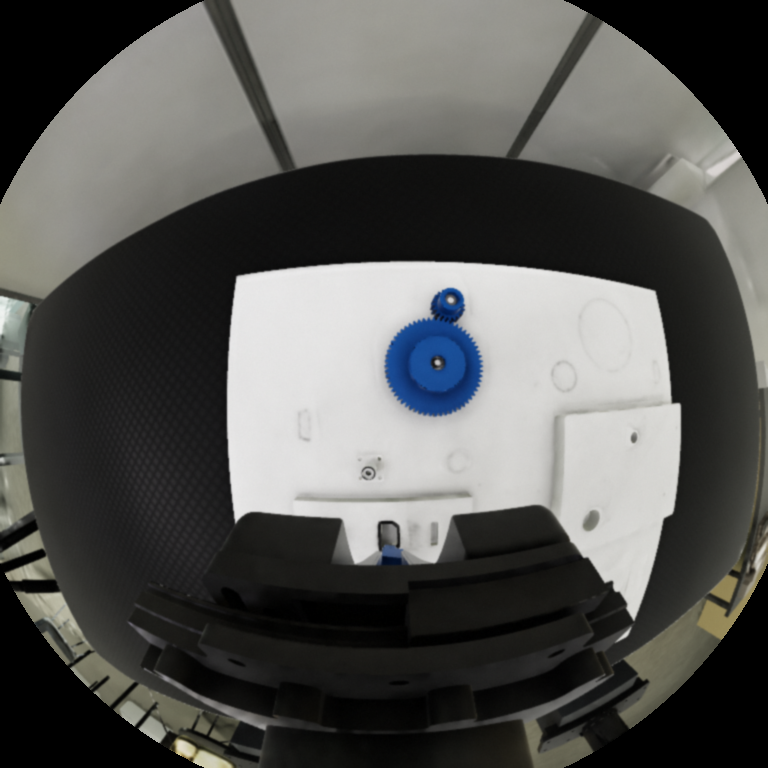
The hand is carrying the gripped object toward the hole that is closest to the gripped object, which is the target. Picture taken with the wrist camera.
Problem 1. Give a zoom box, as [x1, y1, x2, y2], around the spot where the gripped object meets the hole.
[350, 490, 450, 590]
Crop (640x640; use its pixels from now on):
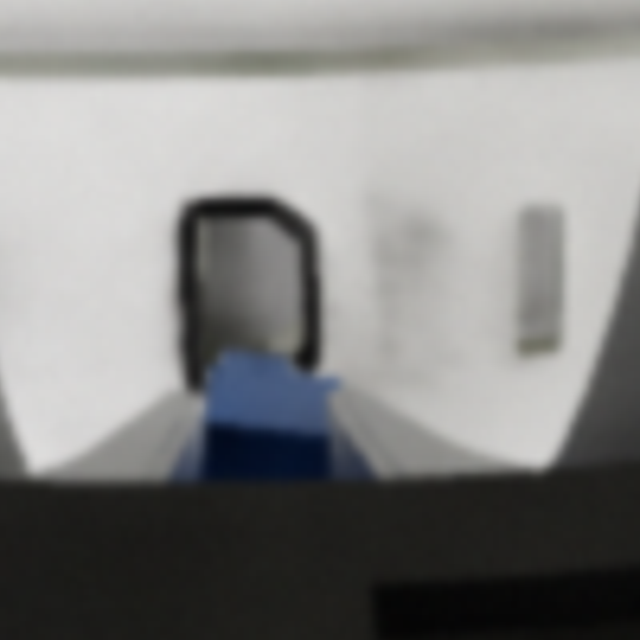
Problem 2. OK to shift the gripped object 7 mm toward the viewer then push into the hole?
No. Swing the gripped object's rear end 7.5° away from the viewer, pivoting on its leading end. Twist it 8.6° anticlockwise, as seen from its rear end. Then make that move, and push it straight in.
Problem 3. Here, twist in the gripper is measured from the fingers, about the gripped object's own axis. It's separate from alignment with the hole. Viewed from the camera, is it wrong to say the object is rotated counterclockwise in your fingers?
Yes
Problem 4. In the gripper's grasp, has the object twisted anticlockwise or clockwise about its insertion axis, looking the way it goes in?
Clockwise
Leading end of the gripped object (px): (258, 435)
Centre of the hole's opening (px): (252, 299)
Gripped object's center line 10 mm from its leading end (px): (259, 474)
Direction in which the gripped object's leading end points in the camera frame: [0.01, 0.22, 0.98]
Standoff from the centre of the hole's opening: 17 mm
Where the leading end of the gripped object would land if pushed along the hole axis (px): (256, 358)
